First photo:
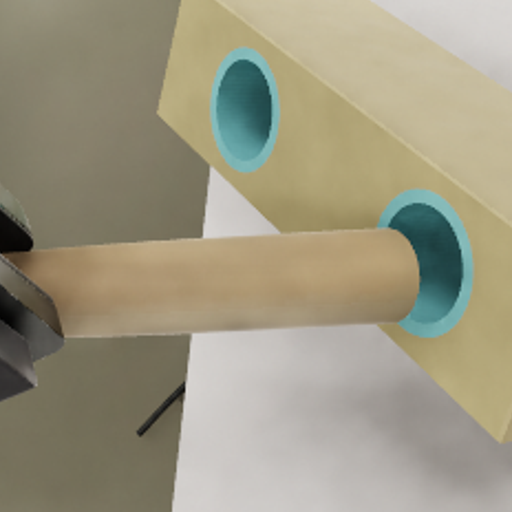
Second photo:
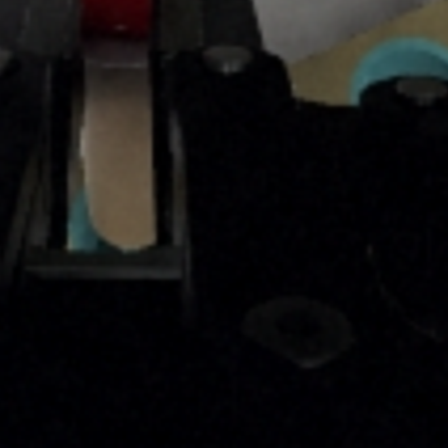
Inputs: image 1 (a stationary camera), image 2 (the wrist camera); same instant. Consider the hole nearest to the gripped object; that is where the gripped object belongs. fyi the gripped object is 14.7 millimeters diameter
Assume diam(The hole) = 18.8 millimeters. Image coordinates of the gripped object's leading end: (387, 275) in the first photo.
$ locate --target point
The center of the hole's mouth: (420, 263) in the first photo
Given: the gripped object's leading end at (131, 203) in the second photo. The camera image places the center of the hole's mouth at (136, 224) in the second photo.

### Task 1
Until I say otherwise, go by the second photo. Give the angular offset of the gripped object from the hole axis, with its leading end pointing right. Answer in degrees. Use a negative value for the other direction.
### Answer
-2
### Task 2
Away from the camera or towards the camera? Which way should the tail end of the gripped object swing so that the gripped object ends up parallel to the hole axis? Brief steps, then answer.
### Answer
Leading end at (131, 203)
50 mm back along its center line: (123, 93)
If it were straight, that would be at (111, 82)
The difference has a component of 12.8 px towards the camera
At about 6.82 px/mm, that's 12.8 / 6.82 = 1.9 mm
Its tail end leans asin(1.9 / 50) = 2° that way, so its leading end points away from the camera
Final answer: Away
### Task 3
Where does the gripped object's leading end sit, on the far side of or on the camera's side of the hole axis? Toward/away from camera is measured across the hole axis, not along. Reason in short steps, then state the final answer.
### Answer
The second photo: leading end at (131, 203), hole at (136, 224)
The first photo: leading end at (387, 275), hole at (420, 263)
Let g be the gap along the axis, d the offset away from the second photo's camera, and s the offset to the right in the second photo
s ≈ -0.3 mm
In the second photo it looks 3.4 mm out along the axis: 0.31 g + 0.95 d = 3.4
In the first photo it looks 5.1 mm out along the axis: 0.77 g + 0.48 d + 0.41 s = 5.1
Solving: g = 5.7 mm, d = 1.7 mm
Final answer: Far side
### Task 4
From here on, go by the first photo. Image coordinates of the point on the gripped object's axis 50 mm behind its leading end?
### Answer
(98, 291)
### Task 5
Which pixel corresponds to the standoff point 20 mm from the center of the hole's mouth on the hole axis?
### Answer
(313, 274)
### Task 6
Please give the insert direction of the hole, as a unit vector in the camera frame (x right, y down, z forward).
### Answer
[0.92, -0.08, 0.39]
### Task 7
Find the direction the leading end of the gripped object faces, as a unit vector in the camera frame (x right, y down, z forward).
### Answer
[0.92, -0.04, 0.40]
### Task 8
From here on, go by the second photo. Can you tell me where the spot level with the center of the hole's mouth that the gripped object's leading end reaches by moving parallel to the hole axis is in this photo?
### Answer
(133, 214)
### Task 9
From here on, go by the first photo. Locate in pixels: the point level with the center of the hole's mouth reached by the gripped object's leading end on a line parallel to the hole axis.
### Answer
(416, 272)
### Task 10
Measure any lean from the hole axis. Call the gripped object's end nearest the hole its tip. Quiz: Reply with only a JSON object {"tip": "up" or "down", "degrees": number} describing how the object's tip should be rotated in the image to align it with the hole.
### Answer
{"tip": "up", "degrees": 3}
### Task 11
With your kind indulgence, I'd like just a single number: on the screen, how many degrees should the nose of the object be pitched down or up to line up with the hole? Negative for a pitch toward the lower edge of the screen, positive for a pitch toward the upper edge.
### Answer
+3°
